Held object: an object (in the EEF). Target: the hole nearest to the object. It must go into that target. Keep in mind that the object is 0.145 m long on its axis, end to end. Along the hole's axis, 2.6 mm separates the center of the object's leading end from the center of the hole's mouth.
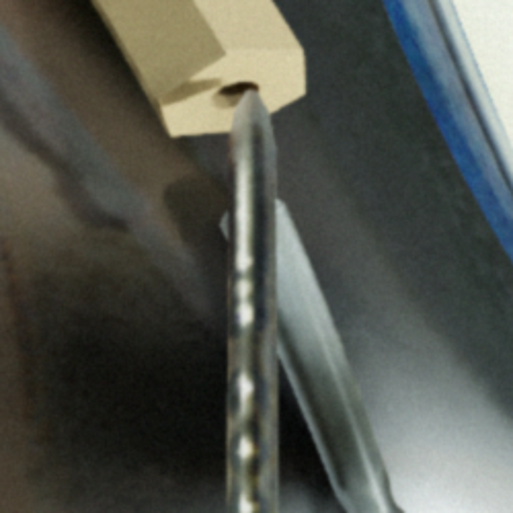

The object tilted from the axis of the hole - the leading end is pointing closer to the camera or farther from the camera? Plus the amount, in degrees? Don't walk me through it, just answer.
12° farther

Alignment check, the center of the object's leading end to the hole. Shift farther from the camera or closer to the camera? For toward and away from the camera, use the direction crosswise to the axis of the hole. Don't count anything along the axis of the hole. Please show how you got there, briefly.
Leading end at (251,92), hole at (234,95)
Gap along the axis ≈ 2.6 mm
Pushed straight in, it lands at (241,74)
Its miss has a component of 17.4 px closer to the camera
Scale that way ≈ 4.86 px/mm
Offset = 17.4 / 4.86 = 3.6 mm
So: farther

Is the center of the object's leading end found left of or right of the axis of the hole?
right

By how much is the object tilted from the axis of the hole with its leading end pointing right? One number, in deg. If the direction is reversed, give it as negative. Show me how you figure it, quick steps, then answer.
Leading end at (251,92)
30 mm back along its center line: (247,350)
If it were straight, that would be at (380,346)
The difference has a component of 119.7 px left
At about 11.52 px/mm, that's 119.7 / 11.52 = 10.4 mm
Its tail end leans asin(10.4 / 30) = 20° that way, so its leading end points right
So: 20

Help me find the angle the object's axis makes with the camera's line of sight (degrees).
51
